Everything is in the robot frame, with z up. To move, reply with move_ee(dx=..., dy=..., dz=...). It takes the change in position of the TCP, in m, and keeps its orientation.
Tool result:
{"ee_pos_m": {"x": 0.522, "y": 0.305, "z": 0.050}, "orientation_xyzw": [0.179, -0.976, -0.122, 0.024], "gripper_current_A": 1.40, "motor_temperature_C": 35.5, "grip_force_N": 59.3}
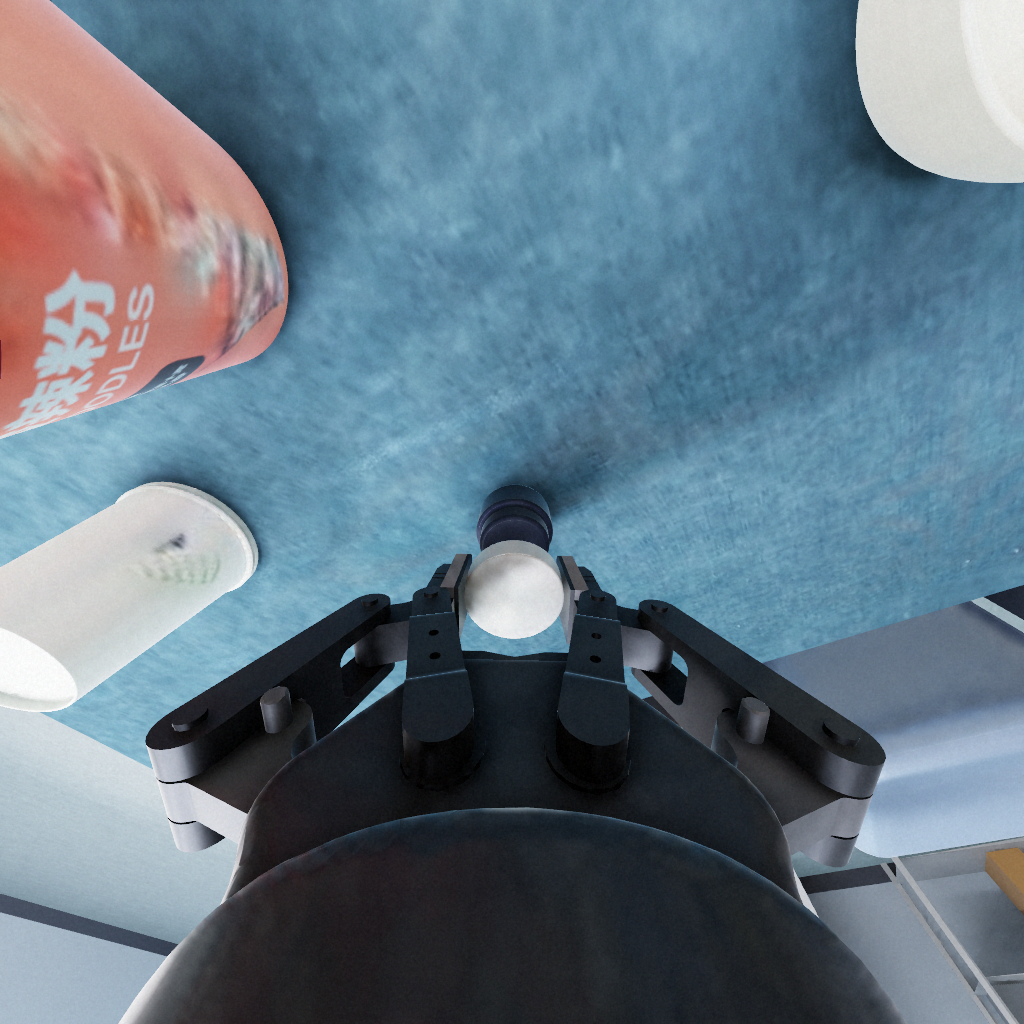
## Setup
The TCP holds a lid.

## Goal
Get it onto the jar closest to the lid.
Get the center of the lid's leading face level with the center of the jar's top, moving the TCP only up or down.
move_ee(dx=0.000, dy=0.000, dz=-0.023)
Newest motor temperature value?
35.5 C
